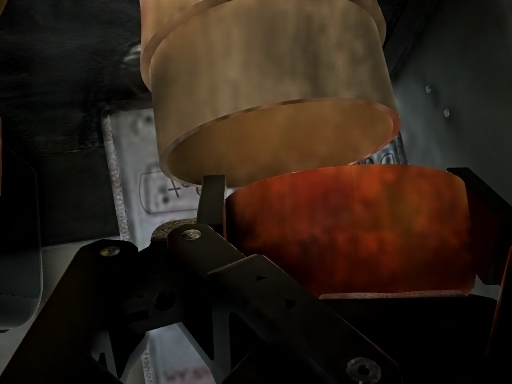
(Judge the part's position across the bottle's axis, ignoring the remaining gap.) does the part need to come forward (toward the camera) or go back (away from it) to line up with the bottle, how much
forward, 22 mm
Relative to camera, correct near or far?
Near
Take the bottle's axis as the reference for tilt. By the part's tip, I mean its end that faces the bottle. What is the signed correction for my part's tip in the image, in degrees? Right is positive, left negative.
-7°
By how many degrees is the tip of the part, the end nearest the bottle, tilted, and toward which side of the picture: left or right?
7° to the right
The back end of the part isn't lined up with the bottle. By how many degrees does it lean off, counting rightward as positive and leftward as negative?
-7°
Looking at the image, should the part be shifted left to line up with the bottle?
Yes
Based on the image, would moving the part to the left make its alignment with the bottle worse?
No
